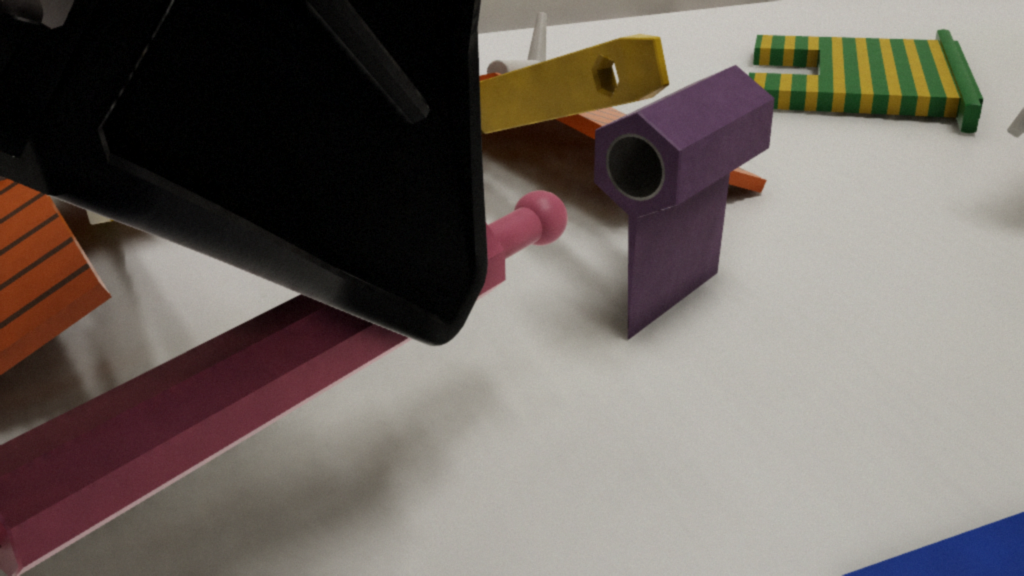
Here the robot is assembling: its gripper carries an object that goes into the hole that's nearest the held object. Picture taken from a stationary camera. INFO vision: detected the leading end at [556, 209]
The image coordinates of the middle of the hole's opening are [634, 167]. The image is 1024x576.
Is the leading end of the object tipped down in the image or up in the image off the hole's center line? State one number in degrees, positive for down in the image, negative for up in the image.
0
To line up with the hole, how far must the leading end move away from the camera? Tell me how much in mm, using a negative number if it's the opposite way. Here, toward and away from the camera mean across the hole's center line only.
-2
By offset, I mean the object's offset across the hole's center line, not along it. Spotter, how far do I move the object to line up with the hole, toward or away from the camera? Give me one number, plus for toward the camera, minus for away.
+2 mm
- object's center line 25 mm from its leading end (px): [456, 264]
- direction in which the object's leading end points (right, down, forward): [0.63, -0.38, 0.68]
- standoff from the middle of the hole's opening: 21 mm
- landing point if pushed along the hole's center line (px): [625, 171]
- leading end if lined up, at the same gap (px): [566, 204]
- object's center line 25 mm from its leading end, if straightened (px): [455, 263]
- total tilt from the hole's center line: 0 deg
